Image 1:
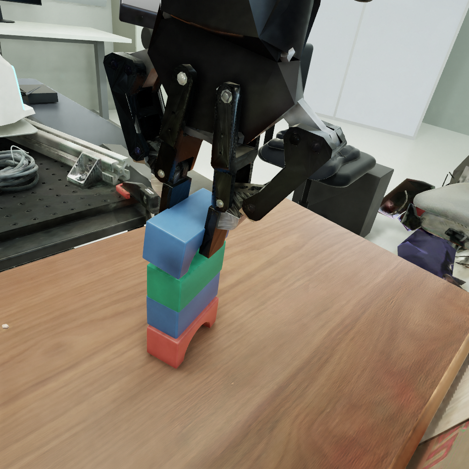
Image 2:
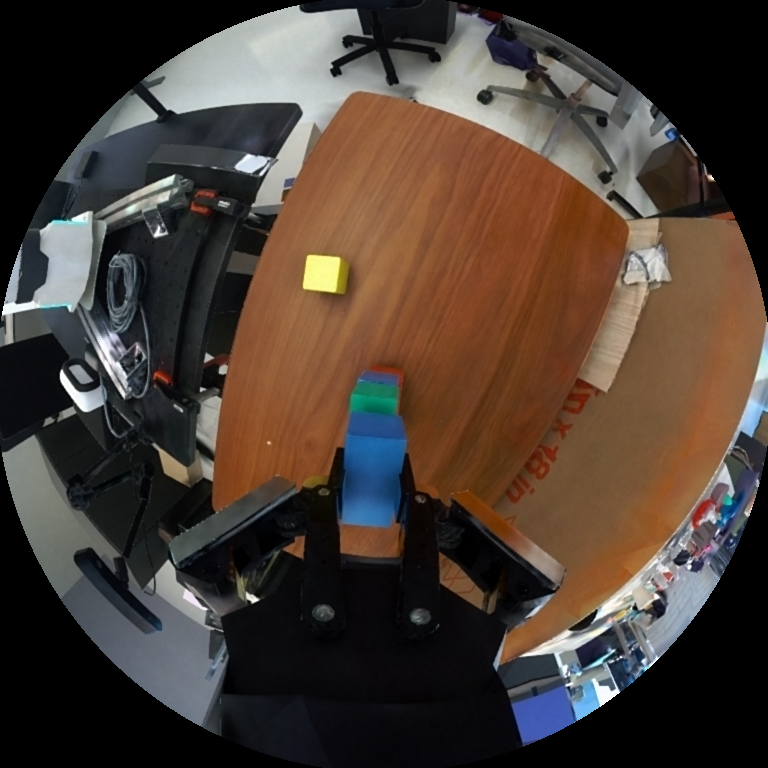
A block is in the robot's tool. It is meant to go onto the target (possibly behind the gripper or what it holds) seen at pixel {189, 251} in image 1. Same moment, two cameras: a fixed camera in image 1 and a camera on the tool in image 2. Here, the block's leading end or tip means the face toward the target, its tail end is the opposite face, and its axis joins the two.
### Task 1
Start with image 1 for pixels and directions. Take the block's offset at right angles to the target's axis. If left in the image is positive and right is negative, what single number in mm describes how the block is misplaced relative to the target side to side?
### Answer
+1 mm
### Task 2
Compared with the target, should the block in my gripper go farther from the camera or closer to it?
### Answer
It should go farther from the camera.
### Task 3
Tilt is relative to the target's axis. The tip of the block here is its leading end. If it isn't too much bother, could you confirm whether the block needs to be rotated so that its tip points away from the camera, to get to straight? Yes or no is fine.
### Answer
No
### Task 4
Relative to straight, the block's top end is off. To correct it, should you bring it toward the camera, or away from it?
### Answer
away
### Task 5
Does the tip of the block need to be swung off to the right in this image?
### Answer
Yes.
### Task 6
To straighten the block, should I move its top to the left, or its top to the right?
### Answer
Top to the left
